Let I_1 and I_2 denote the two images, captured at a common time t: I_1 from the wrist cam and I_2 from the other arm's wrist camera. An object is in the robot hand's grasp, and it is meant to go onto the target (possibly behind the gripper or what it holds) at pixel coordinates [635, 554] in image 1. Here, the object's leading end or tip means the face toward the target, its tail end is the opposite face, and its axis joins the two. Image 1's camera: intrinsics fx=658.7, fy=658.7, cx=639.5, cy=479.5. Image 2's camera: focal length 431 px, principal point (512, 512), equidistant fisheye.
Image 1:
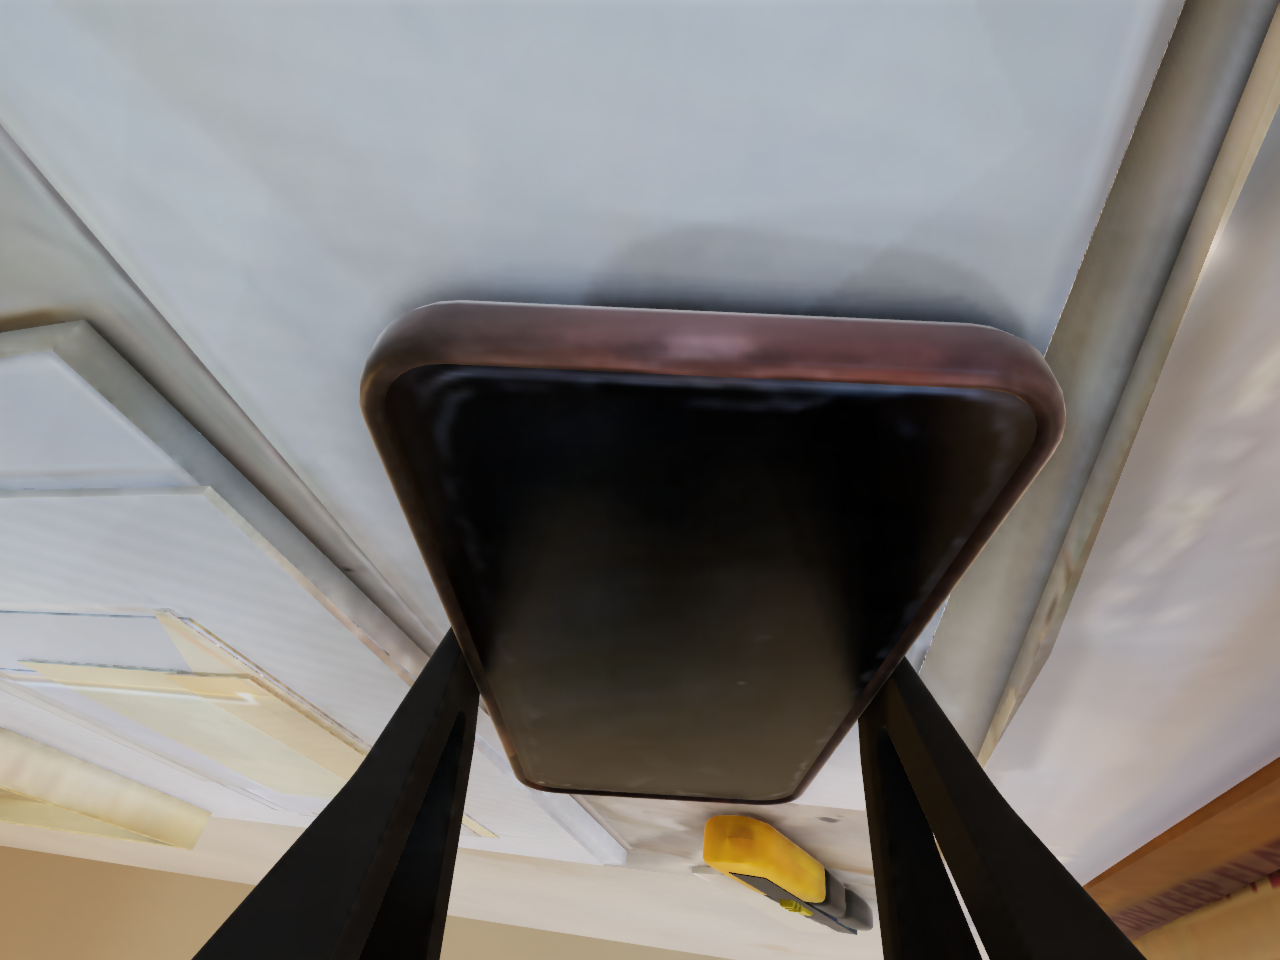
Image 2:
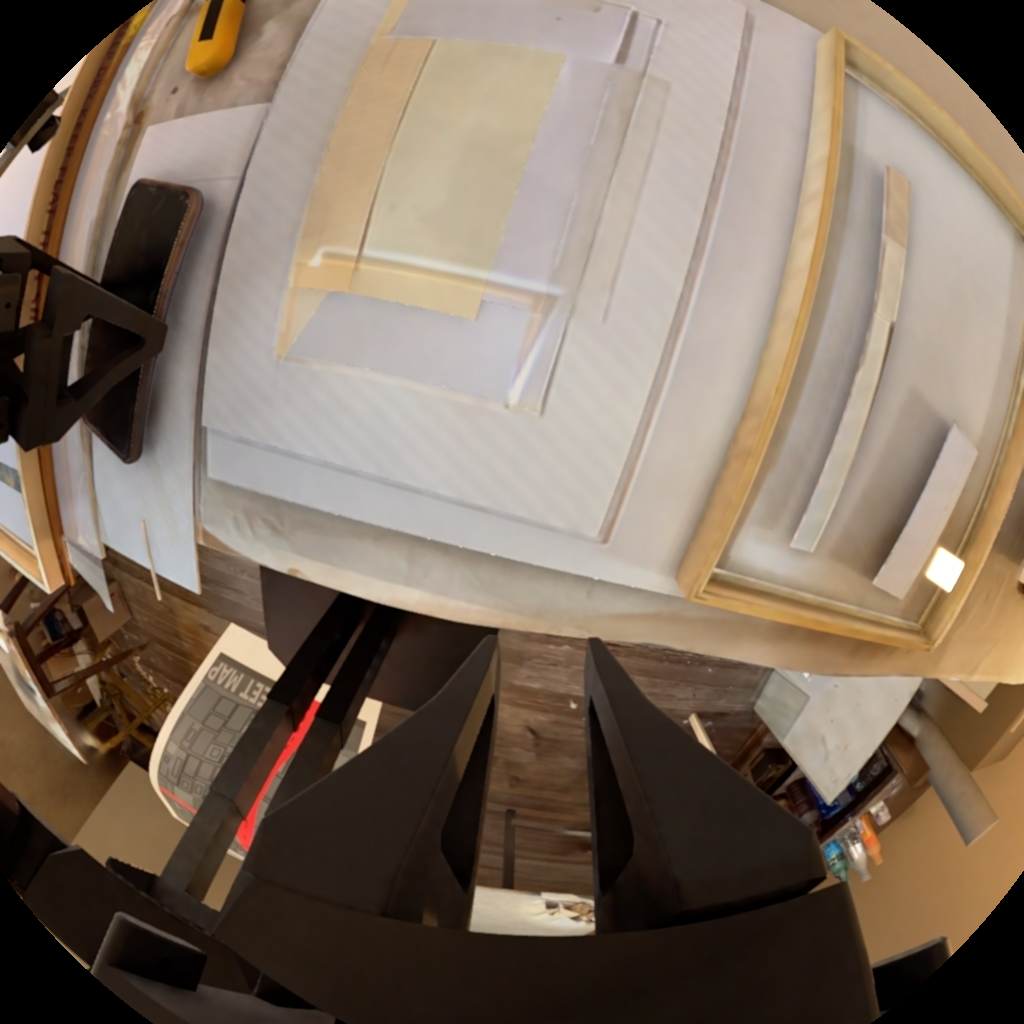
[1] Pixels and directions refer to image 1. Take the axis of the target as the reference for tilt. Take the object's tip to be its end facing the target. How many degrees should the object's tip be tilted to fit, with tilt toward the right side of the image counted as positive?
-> 5°
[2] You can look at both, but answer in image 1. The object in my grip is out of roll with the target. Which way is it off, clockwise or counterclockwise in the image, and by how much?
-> Clockwise, by 11°.
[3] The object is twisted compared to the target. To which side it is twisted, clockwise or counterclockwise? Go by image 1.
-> Clockwise
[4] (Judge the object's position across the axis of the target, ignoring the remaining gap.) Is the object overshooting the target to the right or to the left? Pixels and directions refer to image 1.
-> right
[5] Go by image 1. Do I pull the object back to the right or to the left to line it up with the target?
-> left
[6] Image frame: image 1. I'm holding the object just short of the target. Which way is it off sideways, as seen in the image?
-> Right.
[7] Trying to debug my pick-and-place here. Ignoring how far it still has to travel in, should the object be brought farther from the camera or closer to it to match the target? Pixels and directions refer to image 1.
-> Closer
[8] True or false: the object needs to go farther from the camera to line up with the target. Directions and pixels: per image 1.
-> False
